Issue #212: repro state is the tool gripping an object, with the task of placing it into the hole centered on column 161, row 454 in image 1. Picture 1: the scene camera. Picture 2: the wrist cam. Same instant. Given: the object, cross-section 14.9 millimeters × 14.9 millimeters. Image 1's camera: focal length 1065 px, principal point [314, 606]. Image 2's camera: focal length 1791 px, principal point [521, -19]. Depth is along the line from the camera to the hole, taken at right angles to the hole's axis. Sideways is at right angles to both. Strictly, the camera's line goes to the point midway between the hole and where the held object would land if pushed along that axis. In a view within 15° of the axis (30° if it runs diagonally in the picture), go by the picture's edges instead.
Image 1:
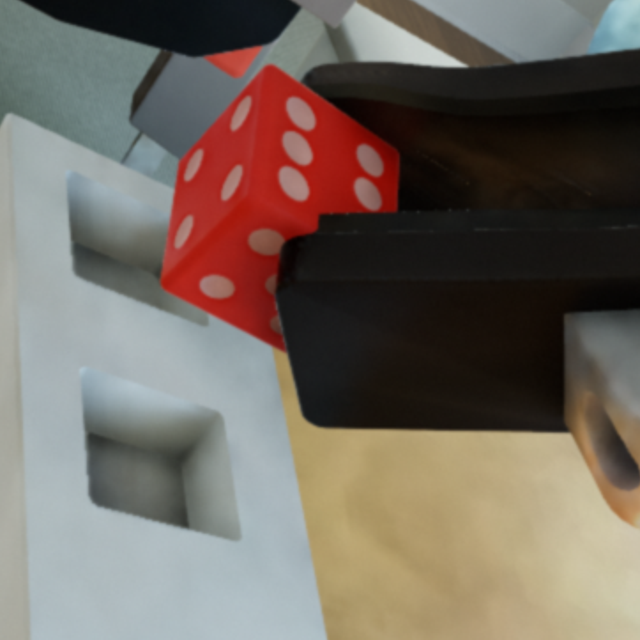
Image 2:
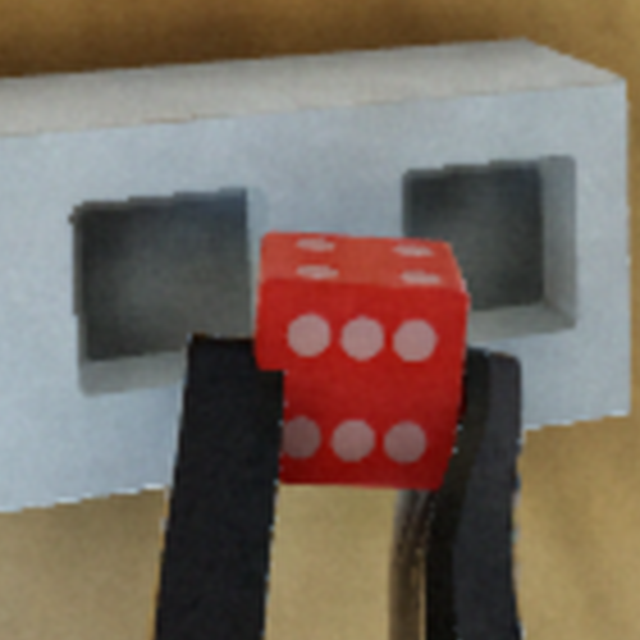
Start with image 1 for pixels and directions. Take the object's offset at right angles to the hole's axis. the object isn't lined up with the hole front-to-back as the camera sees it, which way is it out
back, away from the camera
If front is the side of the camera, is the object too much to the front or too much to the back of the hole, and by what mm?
Too much to the back, 9.0 mm.
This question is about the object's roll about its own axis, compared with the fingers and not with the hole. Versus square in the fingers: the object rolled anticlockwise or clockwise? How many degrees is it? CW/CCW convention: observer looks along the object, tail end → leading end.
1 deg anticlockwise
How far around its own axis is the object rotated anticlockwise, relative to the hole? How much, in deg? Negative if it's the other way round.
-7
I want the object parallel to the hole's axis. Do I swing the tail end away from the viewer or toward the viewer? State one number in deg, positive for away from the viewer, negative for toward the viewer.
11
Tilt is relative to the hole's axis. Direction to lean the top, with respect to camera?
Away from the camera.
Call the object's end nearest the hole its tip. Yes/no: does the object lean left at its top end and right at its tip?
no
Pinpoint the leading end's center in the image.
[234, 261]
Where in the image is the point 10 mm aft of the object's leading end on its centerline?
[298, 203]
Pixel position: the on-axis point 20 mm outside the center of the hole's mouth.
[276, 323]
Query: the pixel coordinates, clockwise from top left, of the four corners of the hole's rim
[79, 364], [222, 412], [242, 543], [89, 504]
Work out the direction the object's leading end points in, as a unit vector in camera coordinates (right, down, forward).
[-0.61, 0.26, 0.75]
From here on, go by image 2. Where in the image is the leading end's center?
[349, 325]
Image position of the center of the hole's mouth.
[174, 290]
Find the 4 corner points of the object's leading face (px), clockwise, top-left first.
[262, 227], [451, 239], [434, 420], [247, 411]
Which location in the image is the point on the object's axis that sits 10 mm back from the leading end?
[354, 367]
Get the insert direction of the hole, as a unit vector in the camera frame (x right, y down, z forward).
[-0.35, -0.11, 0.93]
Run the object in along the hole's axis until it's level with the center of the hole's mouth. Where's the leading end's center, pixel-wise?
[300, 272]
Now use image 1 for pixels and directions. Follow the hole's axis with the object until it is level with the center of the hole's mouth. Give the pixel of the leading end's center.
[149, 369]
